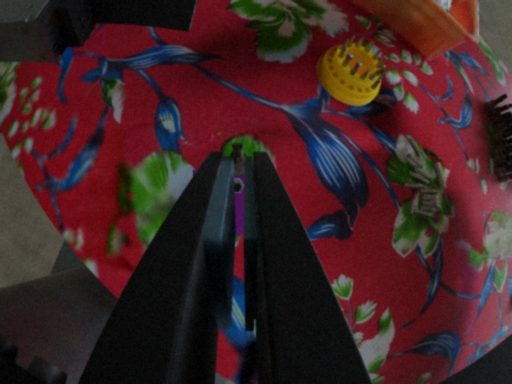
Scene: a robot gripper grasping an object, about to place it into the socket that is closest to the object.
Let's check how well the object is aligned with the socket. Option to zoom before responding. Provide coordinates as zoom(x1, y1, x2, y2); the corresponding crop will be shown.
zoom(200, 120, 300, 220)
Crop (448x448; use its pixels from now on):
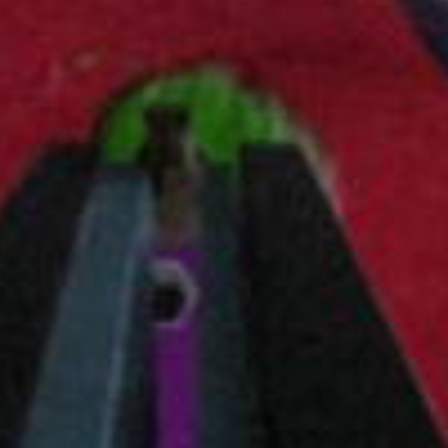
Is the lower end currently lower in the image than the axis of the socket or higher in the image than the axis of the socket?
Higher
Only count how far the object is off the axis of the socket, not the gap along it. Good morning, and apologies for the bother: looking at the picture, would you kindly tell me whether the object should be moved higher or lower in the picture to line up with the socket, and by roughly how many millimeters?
Lower, by 1.0 mm
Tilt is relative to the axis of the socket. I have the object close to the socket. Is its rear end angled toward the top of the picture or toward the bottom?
Top
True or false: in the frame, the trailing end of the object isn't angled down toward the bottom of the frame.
True
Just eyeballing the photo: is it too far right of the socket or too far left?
It's too far right.
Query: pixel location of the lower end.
[177, 225]
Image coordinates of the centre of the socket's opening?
[158, 293]
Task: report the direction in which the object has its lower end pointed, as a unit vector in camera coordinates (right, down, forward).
[-0.04, 0.17, 0.98]
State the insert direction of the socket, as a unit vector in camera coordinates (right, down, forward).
[-0.05, 0.10, 0.99]
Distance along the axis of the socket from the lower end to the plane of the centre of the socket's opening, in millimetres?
Can't tell exactly from nearly end-on: about 29 to 41 mm. A side view would help.
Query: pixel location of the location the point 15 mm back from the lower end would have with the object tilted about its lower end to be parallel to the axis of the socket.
[173, 180]
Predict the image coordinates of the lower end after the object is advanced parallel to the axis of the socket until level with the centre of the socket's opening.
[183, 285]
